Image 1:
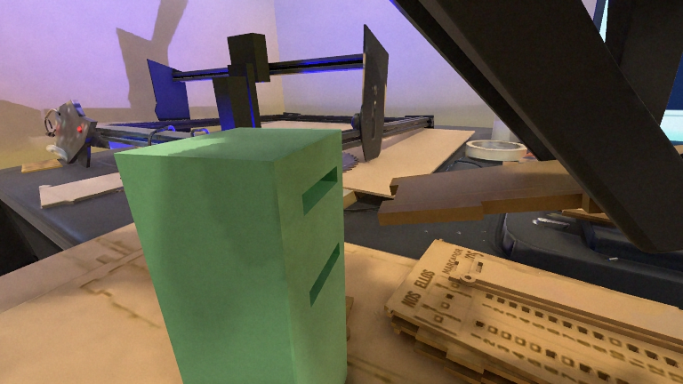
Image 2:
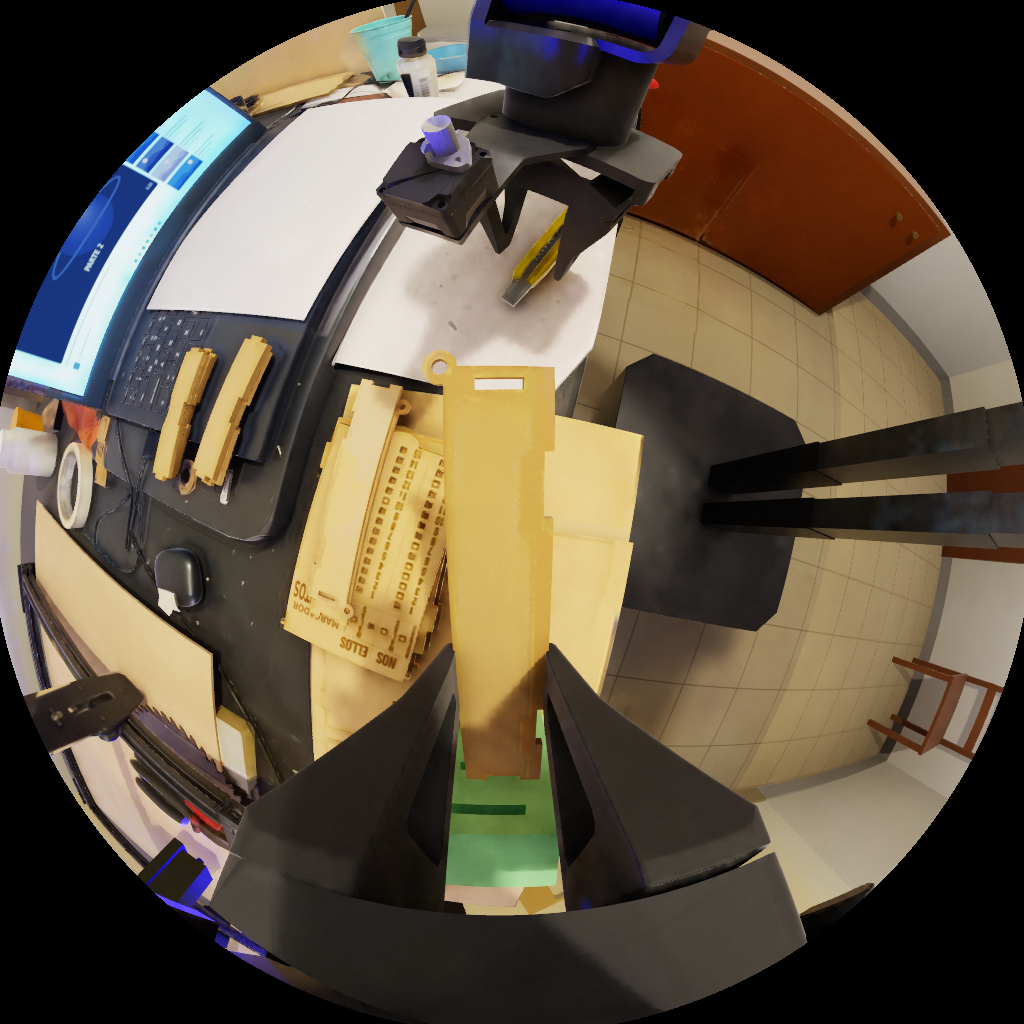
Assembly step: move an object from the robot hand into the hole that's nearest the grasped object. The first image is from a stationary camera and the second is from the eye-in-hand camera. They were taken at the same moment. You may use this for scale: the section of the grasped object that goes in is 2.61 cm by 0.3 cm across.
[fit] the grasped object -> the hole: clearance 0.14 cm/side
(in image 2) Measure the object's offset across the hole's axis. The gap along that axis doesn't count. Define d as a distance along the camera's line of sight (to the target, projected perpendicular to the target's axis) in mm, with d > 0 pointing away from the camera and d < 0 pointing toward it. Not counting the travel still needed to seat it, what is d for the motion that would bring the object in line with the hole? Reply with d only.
1
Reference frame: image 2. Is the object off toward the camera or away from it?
toward
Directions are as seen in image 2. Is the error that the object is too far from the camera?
No
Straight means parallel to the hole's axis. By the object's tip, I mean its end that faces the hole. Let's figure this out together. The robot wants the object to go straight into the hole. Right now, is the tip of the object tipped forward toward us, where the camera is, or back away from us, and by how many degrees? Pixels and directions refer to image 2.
Back away from us, 11 degrees.
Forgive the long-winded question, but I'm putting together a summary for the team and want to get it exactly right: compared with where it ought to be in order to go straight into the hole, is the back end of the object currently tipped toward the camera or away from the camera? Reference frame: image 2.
Toward
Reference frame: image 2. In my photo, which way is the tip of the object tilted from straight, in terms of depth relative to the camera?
Away from the camera
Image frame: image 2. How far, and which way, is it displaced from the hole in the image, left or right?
6 mm right
